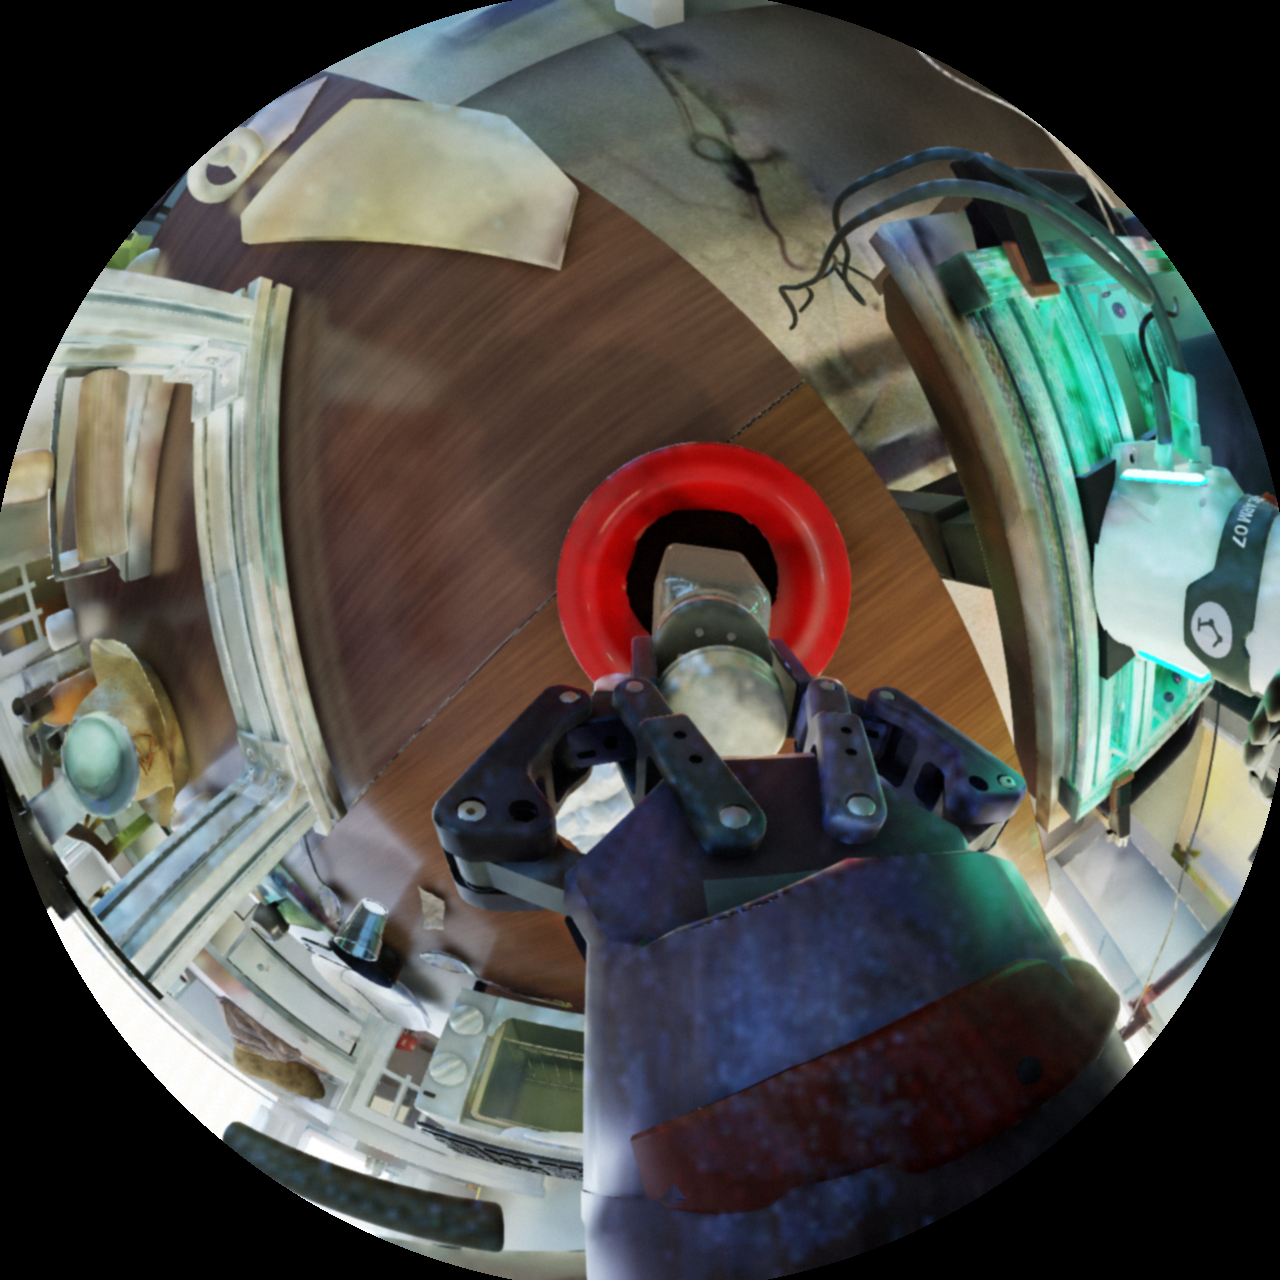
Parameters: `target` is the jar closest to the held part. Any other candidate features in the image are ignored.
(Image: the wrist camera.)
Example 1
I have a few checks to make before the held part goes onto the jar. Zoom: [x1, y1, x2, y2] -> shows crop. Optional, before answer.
[560, 480, 920, 840]
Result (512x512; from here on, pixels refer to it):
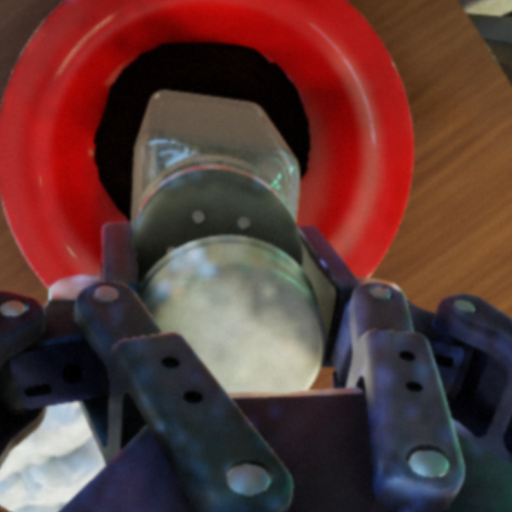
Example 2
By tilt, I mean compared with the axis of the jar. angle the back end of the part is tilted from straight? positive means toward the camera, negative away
-7°
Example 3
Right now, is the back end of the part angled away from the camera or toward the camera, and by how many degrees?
Away from the camera, 7 degrees
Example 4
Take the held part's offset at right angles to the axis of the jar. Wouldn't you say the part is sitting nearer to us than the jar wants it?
No
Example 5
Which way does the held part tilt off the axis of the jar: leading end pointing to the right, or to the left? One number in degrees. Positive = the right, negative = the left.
-4
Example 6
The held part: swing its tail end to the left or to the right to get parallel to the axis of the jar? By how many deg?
4 deg left
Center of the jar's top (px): (217, 259)
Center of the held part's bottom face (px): (226, 325)
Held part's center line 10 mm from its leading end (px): (233, 349)
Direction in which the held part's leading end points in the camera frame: [-0.01, -0.41, 0.91]
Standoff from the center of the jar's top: 5 mm
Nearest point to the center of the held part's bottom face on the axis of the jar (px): (218, 267)
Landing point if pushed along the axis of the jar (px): (224, 316)
